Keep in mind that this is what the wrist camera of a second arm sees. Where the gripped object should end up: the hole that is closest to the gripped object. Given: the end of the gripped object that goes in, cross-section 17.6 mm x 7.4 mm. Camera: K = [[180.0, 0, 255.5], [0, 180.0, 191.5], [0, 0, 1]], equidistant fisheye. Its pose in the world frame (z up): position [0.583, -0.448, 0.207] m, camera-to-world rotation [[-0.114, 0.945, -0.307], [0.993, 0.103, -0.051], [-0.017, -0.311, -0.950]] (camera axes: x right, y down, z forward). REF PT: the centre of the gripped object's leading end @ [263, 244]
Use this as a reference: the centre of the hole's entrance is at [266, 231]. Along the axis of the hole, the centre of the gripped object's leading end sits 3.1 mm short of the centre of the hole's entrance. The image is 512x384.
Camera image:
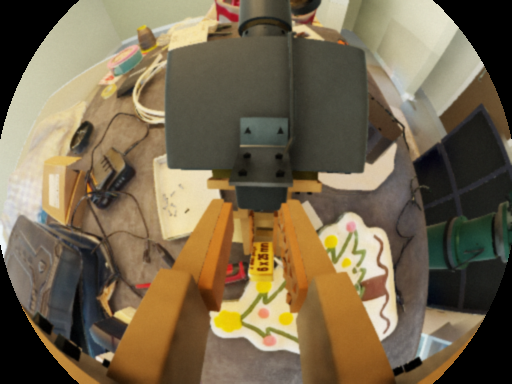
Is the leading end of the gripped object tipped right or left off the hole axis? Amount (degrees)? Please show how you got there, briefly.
Leading end at [263, 244]
30 mm back along its center line: [261, 267]
If it were straight, that would be at [261, 266]
The difference has a component of 0.4 px left
At about 1.38 px/mm, that's 0.4 / 1.38 = 0.3 mm
Its rear end leans asin(0.3 / 30) = 1° that way, so its leading end points right
So: right, 1°
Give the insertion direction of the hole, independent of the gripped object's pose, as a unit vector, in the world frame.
[-0.56, 0.00, -0.83]
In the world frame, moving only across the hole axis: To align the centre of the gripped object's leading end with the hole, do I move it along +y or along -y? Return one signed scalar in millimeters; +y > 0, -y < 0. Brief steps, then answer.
Move right ≈ 2.0 mm, along [-0.04, 1.00, 0.03]
Move farther from the camera ≈ -11.3 mm, along [0.83, 0.05, -0.56]
y: 2.0 × 1.0 + -11.3 × 0.05 = 1.4 mm
So: +1.4
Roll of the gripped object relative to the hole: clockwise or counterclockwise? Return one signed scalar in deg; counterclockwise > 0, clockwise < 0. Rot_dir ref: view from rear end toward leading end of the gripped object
+5
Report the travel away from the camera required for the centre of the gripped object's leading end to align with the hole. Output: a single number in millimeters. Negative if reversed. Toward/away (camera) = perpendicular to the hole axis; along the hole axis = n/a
-11.3
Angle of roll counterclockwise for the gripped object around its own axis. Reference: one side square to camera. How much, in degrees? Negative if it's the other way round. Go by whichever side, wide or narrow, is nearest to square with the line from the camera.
+7
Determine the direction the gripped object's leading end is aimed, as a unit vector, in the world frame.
[-0.58, 0.01, -0.82]
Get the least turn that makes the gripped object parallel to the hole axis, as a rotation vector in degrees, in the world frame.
[0, -1, 0]
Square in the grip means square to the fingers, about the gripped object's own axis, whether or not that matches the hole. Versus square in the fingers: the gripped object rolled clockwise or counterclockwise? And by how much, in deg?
counterclockwise, 4°
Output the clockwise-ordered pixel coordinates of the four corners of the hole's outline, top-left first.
[255, 226], [278, 227], [277, 236], [255, 235]
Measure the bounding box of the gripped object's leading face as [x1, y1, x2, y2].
[253, 241, 273, 248]
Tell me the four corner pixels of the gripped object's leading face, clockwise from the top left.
[253, 241], [273, 241], [273, 248], [253, 248]
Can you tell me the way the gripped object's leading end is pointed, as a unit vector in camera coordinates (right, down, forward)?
[0.09, -0.29, 0.95]
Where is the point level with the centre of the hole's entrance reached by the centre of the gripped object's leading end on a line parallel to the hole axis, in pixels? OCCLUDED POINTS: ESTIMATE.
[263, 242]
